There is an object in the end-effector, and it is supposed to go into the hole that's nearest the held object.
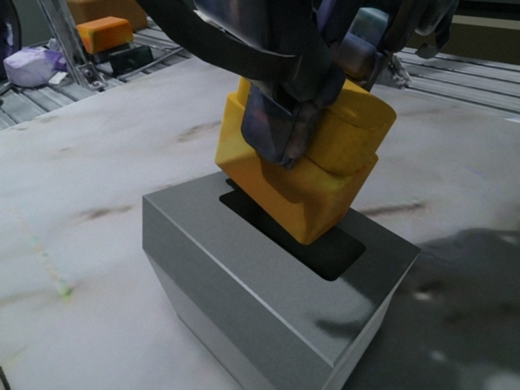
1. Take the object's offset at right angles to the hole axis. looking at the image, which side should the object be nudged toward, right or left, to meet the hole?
right
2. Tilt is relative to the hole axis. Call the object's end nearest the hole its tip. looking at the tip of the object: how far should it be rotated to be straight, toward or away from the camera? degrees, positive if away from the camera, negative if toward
-10.9°
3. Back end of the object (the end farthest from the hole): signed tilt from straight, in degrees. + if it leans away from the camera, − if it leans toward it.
-10.9°
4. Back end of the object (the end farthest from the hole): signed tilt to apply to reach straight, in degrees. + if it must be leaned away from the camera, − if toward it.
10.9°
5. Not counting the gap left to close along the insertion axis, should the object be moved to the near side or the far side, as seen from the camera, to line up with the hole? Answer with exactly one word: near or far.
near
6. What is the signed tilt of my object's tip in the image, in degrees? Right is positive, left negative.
-4.7°
